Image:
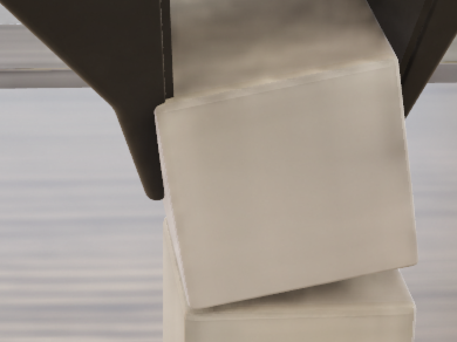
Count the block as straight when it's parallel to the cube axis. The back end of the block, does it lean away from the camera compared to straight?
No
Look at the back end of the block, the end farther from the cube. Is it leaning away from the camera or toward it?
Toward it
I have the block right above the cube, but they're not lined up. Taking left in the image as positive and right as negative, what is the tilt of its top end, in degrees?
9°
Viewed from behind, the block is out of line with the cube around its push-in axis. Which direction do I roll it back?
Clockwise
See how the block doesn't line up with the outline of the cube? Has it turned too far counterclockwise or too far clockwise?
counterclockwise
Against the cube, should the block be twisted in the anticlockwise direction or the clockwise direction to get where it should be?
clockwise
